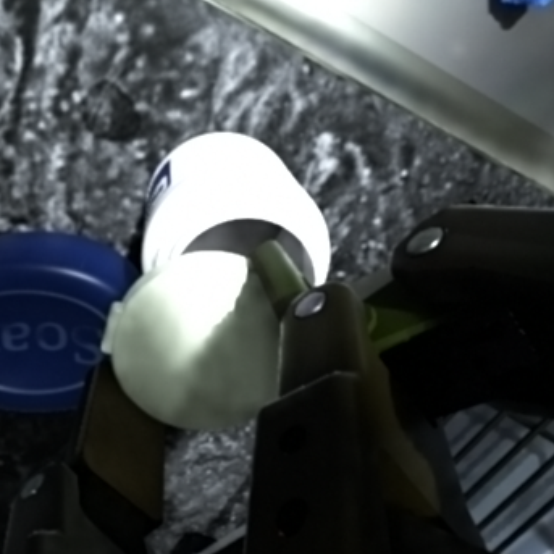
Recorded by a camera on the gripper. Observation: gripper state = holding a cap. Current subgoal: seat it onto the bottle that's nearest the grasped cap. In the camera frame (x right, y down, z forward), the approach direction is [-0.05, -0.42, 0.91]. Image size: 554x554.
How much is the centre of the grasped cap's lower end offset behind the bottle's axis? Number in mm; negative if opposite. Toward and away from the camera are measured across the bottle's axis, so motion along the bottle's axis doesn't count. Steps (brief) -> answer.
Leading end at (206,336), bottle at (243,286)
Gap along the axis ≈ 4.0 mm
Pushed straight on, it lands at (205,328)
Its miss has a component of 32.7 px away from the viewer
Scale that way ≈ 3.74 px/mm
Offset = 32.7 / 3.74 = 8.7 mm
Answer: 8.7

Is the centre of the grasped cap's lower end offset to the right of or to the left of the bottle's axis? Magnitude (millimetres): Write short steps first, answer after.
Leading end at (206,336), bottle at (243,286)
Gap along the axis ≈ 4.0 mm
Pushed straight on, it lands at (205,328)
Its miss has a component of 46.3 px to the left
Scale that way ≈ 4.23 px/mm
Offset = 46.3 / 4.23 = 10.9 mm
Answer: 10.9 mm left

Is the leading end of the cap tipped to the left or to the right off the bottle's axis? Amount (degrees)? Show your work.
Leading end at (206,336)
10 mm back along its center line: (209,360)
If it were straight, that would be at (209,359)
The difference has a component of 0.0 px to the left
At about 4.57 px/mm, that's 0.0 / 4.57 = 0.0 mm
Its tail end leans asin(0.0 / 10) = 0° that way
Answer: 0 degrees
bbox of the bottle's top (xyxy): [164, 210, 322, 354]
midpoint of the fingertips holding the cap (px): (205,335)
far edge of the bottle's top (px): (256,353)
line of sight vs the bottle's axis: 26 degrees
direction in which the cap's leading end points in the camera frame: [-0.05, -0.42, 0.90]
